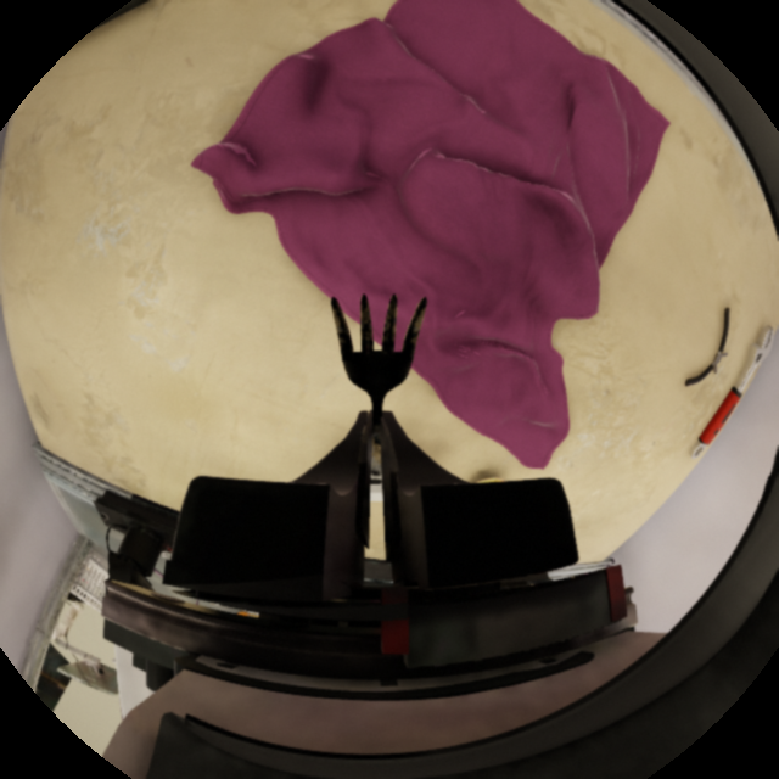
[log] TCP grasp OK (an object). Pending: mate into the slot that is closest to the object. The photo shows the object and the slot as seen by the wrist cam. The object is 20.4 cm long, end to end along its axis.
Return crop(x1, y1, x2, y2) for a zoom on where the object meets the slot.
crop(310, 410, 440, 540)
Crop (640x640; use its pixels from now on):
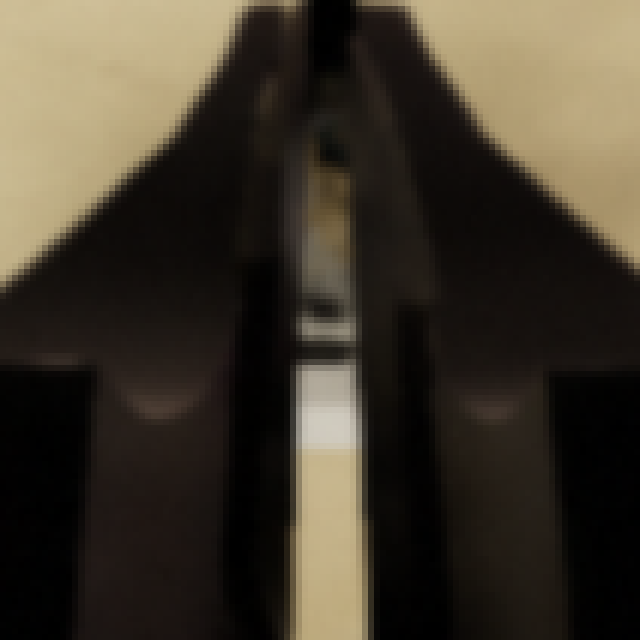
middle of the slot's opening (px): (318, 350)
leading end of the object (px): (329, 322)
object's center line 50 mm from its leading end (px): (330, 246)
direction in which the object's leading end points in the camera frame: [-0.04, 0.46, 0.89]
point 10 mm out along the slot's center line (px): (318, 335)
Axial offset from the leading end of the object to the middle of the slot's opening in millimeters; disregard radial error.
Can't tell exactly when looking along the axis: roughly 0 to 12 mm. A side view would settle it.
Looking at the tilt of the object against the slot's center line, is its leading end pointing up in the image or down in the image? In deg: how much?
up, 3 deg
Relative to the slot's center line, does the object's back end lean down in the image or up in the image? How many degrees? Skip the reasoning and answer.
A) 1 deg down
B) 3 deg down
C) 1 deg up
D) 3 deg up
B
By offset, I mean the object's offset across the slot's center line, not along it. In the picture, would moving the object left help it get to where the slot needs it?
Yes
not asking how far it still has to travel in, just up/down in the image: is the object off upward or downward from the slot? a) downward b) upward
b
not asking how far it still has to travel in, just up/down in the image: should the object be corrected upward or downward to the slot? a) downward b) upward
a
